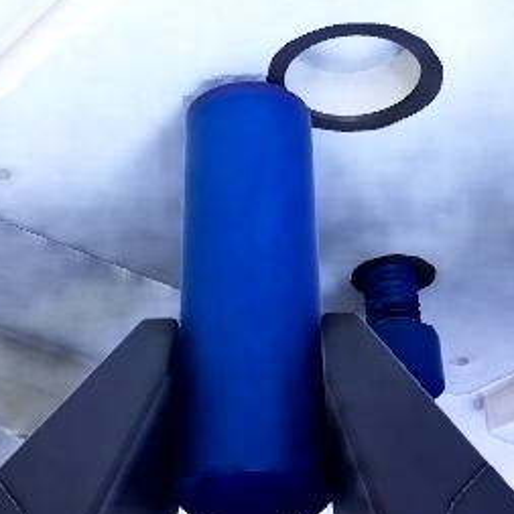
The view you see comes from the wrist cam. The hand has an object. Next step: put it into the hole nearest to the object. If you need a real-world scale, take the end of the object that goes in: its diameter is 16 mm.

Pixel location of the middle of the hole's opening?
(352, 80)
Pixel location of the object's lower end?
(247, 118)
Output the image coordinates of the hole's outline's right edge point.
(422, 76)
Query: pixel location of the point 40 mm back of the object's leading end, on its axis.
(254, 415)
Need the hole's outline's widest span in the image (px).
138 px
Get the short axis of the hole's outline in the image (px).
85 px
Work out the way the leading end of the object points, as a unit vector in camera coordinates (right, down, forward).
[0.01, -0.75, 0.66]
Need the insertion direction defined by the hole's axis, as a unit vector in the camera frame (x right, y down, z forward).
[0.01, -0.76, 0.65]
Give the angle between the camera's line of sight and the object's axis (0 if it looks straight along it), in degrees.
52°
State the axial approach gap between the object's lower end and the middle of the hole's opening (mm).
2.5 mm
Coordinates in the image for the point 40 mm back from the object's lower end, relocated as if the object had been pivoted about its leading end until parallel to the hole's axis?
(254, 419)
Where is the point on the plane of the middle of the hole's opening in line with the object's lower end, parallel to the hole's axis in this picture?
(247, 103)
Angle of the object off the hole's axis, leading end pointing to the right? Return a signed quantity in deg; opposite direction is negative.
0
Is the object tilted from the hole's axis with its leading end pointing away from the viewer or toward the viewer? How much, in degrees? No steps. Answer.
away, 1°
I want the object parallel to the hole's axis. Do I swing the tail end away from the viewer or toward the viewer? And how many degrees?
away, 1°
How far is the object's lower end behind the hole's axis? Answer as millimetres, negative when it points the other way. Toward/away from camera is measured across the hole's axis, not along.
3.7
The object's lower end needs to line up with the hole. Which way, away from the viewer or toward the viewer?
toward
